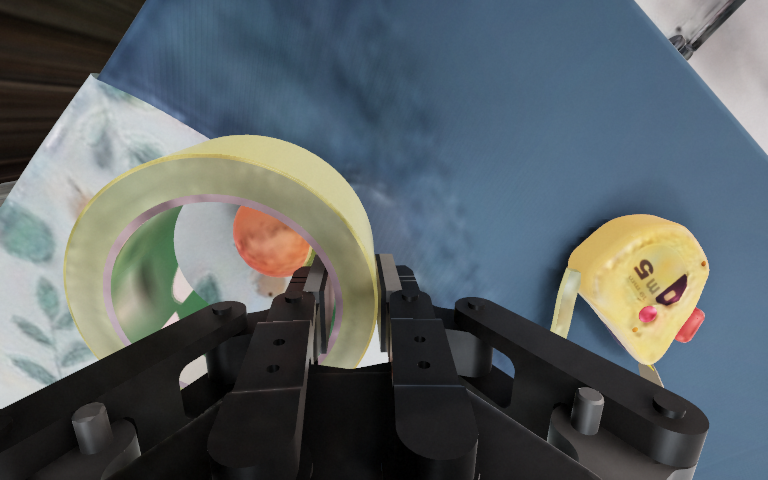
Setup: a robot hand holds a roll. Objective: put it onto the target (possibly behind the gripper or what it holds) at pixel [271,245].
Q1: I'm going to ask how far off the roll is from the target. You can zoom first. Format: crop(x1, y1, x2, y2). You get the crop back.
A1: crop(150, 110, 510, 470)
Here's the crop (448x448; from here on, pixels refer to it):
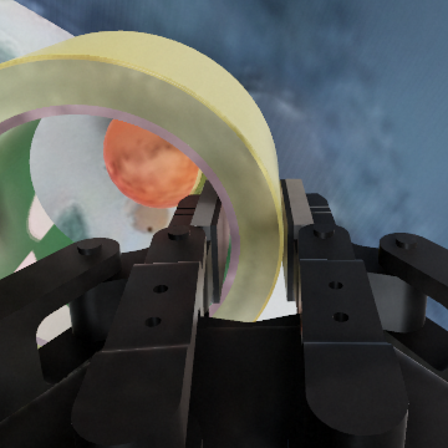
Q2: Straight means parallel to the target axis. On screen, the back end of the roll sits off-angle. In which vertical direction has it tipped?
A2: Down
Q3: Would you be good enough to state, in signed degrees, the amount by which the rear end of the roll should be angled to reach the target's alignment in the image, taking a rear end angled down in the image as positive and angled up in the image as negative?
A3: -4°
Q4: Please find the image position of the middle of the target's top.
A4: (151, 168)
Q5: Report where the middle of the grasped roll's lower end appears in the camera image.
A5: (136, 177)
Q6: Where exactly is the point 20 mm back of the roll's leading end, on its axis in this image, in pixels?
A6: (121, 201)
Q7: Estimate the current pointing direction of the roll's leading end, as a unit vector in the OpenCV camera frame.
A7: [-0.06, -0.37, 0.93]
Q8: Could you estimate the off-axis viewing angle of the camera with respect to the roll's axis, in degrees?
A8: 27 deg
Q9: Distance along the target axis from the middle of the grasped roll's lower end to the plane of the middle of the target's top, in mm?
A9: 9.5 mm
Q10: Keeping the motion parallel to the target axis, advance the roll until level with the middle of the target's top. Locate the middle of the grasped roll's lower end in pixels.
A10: (142, 168)
